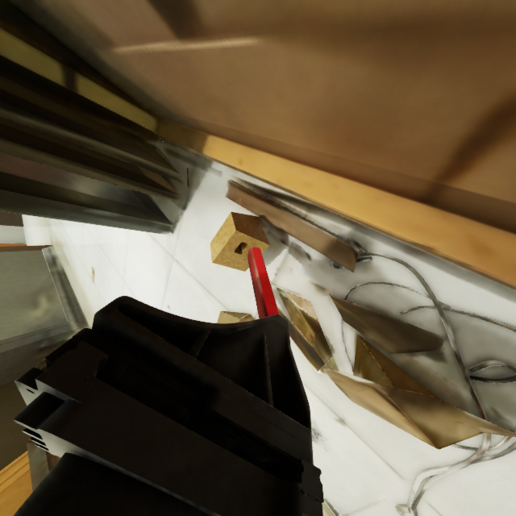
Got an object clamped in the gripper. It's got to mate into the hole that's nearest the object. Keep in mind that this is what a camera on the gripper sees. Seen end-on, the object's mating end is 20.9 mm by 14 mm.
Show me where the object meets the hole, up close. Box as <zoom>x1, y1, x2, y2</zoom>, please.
<zoom>200, 200, 300, 300</zoom>
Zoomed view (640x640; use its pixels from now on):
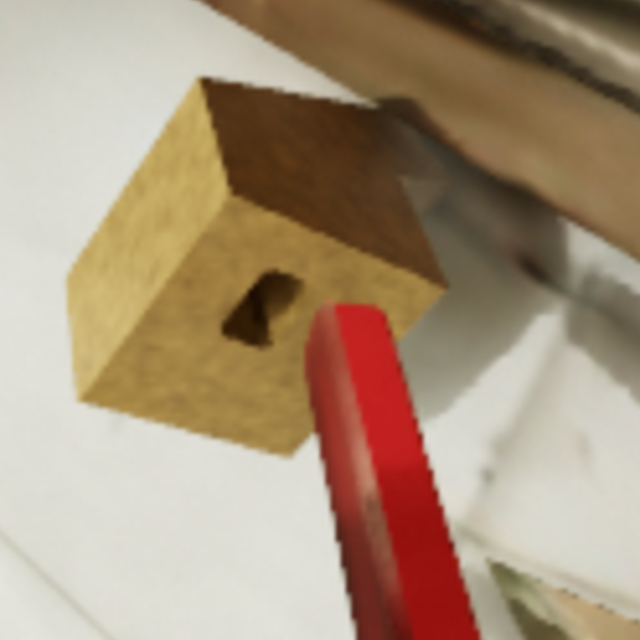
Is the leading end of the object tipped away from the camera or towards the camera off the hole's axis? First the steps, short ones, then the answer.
Leading end at (340, 325)
50 mm back along its center line: (383, 509)
If it were straight, that would be at (405, 514)
The difference has a component of 9.6 px towards the camera
At about 3.08 px/mm, that's 9.6 / 3.08 = 3.1 mm
Its tail end leans asin(3.1 / 50) = 4° that way, so its leading end points away from the camera
So: away
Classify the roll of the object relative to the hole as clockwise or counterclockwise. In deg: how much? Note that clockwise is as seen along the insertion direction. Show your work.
Across its leading end, its midline runs from (311, 322) to (369, 328)
Matched to the hole, that would run from (316, 314) to (364, 336)
So it's rolled about 22° counterclockwise
So: counterclockwise, 22°
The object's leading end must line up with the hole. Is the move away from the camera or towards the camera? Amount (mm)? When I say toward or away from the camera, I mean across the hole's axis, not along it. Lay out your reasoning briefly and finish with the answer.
Leading end at (340, 325), hole at (268, 310)
Gap along the axis ≈ 16.1 mm
Pushed straight in, it lands at (324, 276)
Its miss has a component of 16.9 px towards the camera
Scale that way ≈ 3.24 px/mm
Offset = 16.9 / 3.24 = 5.2 mm
So: away, 5.2 mm
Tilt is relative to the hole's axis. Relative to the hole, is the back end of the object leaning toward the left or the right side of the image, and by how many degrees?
Toward the left side, 4 degrees
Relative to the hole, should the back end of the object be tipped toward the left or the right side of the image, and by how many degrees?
Toward the right side, 4 degrees
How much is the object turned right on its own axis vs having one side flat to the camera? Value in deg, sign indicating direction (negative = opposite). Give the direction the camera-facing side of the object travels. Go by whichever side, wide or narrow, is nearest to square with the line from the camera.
24
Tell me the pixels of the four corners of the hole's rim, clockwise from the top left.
(267, 265), (322, 287), (269, 351), (214, 333)
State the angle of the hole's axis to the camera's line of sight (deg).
44°
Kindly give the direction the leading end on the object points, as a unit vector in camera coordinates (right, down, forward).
[-0.17, -0.69, 0.70]
